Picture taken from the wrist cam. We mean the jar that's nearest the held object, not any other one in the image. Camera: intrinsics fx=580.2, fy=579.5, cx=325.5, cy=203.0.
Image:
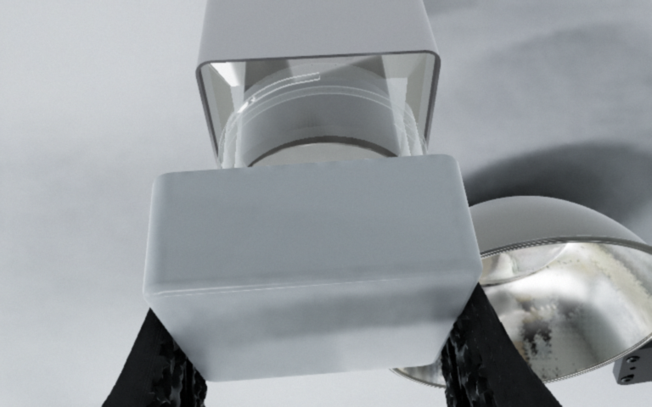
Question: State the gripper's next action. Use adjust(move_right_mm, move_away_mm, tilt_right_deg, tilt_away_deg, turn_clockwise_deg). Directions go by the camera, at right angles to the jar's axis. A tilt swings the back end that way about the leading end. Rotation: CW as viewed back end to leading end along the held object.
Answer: adjust(3.9, 2.6, -1, -10, 0)
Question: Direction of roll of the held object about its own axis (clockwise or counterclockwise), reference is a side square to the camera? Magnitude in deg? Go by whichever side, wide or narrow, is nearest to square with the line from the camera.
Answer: 0.0°
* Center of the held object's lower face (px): [311, 236]
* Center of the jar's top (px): [325, 204]
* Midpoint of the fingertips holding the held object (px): [313, 257]
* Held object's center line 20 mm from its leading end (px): [317, 318]
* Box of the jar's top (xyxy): [219, 125, 427, 264]
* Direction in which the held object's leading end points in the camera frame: [-0.08, -0.85, 0.52]
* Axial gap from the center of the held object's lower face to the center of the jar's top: 11.7 mm
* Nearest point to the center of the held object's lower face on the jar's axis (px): [328, 242]
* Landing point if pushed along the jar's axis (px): [309, 198]
